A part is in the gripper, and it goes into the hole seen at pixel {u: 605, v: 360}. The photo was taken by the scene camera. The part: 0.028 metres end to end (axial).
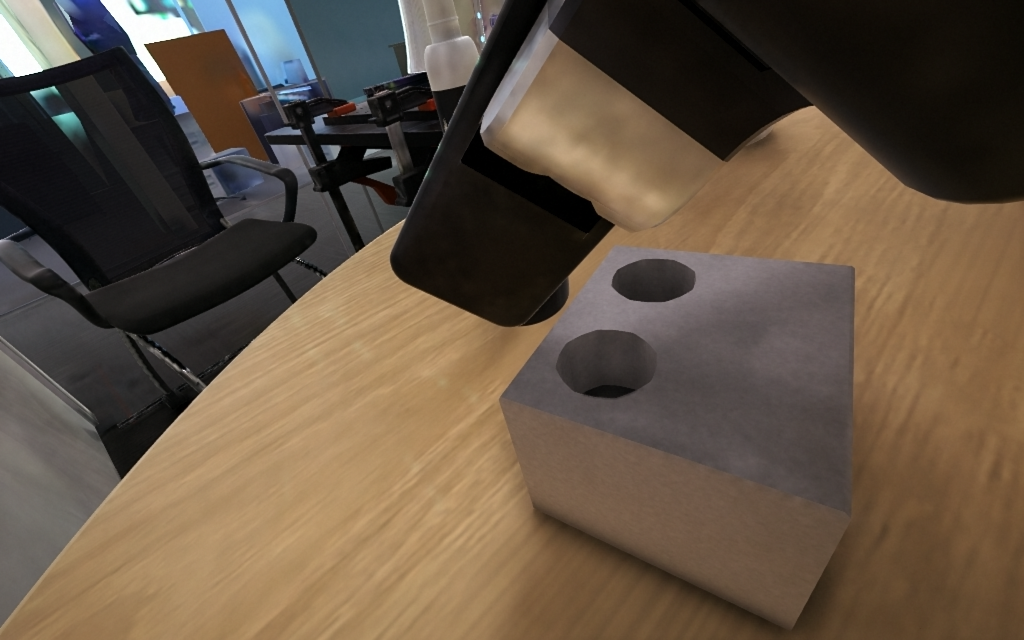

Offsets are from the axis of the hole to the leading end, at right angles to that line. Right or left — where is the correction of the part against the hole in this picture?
Right

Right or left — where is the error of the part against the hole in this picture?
Left

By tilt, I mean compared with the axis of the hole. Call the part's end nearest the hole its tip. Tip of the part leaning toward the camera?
No

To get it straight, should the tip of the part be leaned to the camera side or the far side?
Lean it 7° to the camera side.

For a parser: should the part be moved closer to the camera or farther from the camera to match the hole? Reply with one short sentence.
It should be moved closer to the camera.

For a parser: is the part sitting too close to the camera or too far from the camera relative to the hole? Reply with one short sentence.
It is too far from the camera.
